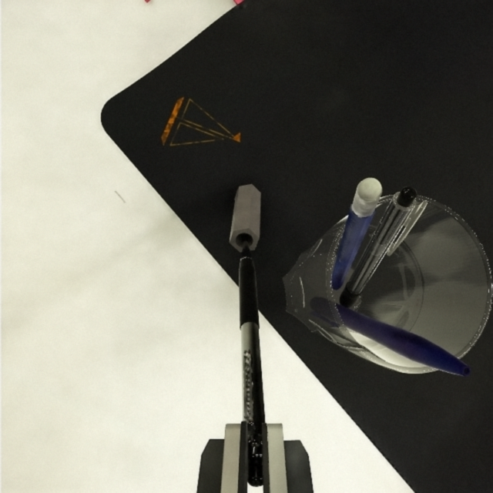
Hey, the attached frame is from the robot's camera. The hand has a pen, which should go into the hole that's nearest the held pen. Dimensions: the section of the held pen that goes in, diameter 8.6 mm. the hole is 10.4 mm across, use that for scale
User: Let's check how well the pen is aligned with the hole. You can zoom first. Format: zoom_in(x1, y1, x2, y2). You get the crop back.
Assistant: zoom_in(200, 190, 300, 290)
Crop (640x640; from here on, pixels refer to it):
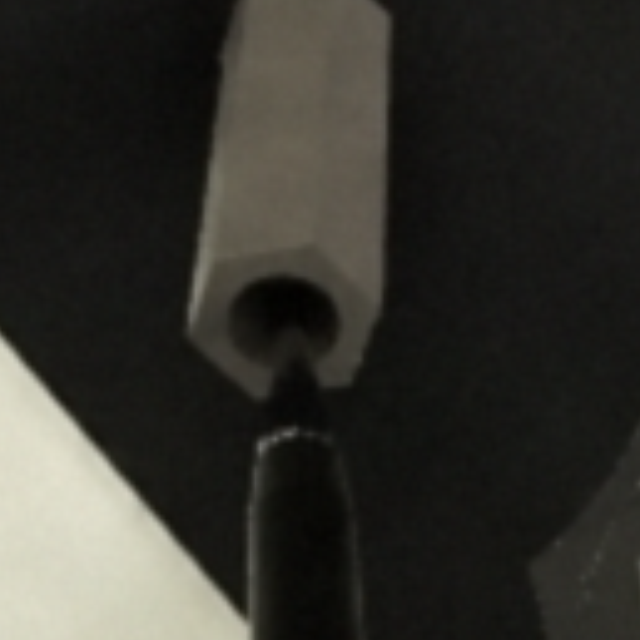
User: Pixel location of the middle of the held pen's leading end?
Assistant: [292, 334]
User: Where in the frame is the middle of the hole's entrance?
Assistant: [283, 323]
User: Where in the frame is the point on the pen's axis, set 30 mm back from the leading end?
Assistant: [302, 541]
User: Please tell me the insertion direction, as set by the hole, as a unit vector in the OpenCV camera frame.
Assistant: [0.04, -0.57, 0.82]
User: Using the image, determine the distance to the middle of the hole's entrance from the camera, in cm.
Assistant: 23.8 cm
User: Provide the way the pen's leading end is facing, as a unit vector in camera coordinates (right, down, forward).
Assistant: [-0.03, -0.56, 0.83]
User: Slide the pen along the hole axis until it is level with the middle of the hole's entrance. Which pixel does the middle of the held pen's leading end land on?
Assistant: [294, 304]
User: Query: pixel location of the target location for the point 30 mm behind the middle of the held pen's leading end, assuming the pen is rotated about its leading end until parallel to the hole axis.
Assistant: [276, 544]
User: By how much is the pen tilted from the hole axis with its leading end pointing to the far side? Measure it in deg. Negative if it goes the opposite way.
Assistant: 1
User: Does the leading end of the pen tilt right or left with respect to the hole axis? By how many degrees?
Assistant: Left, 4°
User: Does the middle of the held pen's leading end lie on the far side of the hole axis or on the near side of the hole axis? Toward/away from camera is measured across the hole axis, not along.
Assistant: Near side
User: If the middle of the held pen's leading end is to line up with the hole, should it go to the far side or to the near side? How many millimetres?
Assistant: Far side, 2 mm
